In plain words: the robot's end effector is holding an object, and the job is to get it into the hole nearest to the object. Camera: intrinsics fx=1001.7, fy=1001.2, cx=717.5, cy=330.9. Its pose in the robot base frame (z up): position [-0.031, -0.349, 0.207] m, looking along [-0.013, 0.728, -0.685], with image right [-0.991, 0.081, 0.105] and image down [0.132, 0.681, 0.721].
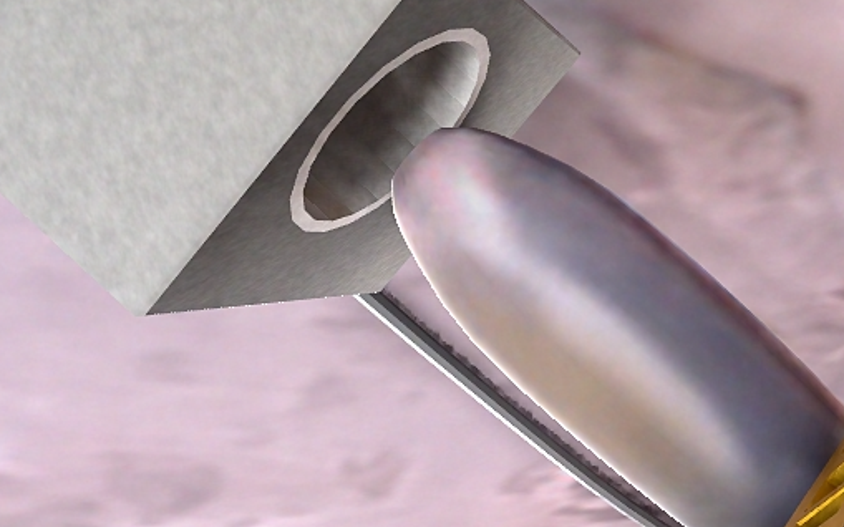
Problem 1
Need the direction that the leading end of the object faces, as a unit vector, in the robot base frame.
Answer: [0.64, -0.60, -0.48]
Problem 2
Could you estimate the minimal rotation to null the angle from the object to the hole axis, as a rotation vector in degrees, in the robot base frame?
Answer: [6, 3, 3]
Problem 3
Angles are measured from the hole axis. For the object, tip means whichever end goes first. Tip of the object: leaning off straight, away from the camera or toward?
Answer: Toward
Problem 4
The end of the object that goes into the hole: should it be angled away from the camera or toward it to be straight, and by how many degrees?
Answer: Away from the camera, 7.3°
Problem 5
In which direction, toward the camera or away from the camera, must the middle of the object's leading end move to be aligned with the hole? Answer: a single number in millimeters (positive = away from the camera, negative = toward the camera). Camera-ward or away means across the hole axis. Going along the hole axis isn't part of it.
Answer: -9.6
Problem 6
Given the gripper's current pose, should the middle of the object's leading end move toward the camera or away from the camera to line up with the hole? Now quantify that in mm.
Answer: toward, 9.6 mm
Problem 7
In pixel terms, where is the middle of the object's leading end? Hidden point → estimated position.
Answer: (418, 156)
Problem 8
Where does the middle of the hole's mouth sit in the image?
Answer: (395, 133)
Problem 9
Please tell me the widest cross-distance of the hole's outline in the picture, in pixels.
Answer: 235 px
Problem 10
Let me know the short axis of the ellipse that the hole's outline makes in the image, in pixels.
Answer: 89 px
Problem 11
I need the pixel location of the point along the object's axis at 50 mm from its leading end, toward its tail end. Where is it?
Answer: (663, 374)
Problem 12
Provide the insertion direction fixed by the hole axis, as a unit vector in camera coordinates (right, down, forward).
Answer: [-0.74, -0.67, 0.01]
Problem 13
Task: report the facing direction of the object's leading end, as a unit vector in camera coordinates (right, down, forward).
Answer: [-0.74, -0.67, -0.12]
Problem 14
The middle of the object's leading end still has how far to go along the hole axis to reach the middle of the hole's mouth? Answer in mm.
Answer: 1.2 mm
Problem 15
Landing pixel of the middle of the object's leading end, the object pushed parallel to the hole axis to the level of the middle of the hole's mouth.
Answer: (412, 151)
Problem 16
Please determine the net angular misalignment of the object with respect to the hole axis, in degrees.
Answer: 7.3 degrees
